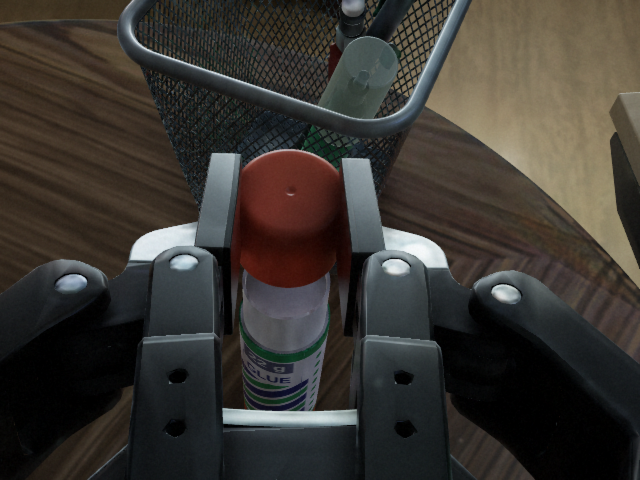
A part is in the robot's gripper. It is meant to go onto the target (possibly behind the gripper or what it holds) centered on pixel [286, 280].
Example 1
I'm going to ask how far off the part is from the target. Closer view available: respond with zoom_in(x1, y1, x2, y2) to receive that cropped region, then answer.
zoom_in(140, 140, 370, 370)
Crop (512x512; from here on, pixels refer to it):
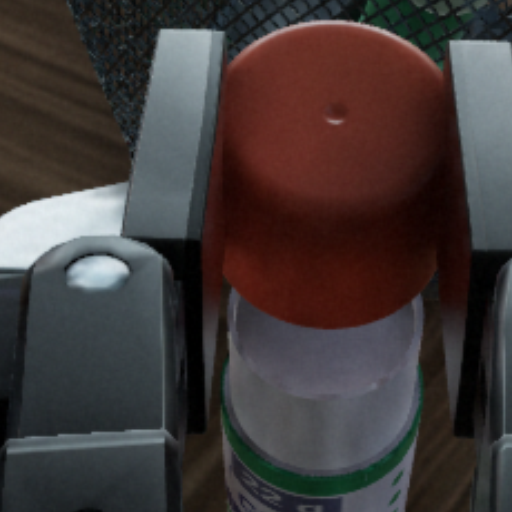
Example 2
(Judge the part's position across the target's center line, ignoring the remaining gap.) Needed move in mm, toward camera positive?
2.6 mm
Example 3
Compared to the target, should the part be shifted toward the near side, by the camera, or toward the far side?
Toward the near side, 2.6 mm.
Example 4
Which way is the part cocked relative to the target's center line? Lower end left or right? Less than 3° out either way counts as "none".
none
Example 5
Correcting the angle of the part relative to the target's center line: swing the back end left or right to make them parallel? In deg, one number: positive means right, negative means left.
-1
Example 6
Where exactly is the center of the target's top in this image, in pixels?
(326, 311)
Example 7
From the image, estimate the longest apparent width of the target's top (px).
198 px
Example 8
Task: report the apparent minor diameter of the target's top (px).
171 px
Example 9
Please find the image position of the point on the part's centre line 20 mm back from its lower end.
(335, 122)
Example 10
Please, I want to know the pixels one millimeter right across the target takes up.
8.5
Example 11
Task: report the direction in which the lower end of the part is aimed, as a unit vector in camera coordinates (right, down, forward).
[-0.07, 0.54, 0.84]
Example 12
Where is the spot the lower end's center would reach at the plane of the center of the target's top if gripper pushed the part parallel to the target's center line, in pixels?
(324, 292)
